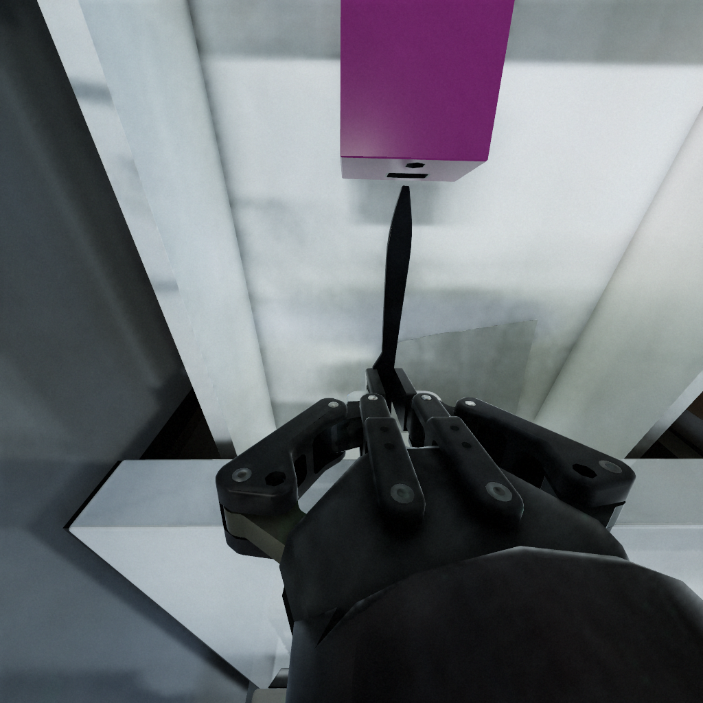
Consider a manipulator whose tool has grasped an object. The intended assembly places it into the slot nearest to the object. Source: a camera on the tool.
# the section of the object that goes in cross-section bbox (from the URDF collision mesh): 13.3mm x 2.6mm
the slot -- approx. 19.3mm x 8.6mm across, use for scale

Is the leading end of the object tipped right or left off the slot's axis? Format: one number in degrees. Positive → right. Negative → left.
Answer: +1
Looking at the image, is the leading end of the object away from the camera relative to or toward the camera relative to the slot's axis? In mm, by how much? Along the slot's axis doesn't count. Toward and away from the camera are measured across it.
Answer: away, 0.4 mm
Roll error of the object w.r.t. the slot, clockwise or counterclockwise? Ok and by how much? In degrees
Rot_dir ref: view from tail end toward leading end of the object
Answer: clockwise, 13 degrees
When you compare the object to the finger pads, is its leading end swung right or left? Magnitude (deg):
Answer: right, 1 degree
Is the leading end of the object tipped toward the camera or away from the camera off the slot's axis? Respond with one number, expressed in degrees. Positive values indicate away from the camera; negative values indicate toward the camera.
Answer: +1
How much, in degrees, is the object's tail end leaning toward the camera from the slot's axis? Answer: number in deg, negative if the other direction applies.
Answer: +1
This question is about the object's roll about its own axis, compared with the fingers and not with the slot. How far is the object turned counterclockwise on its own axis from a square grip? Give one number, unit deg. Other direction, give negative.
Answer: -11
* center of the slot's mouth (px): (407, 175)
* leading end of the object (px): (405, 186)
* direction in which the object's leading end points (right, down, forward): [0.04, -0.94, -0.33]
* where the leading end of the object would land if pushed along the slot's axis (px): (406, 176)
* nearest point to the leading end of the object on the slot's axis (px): (406, 185)
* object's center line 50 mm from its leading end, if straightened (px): (397, 288)
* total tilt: 2 degrees
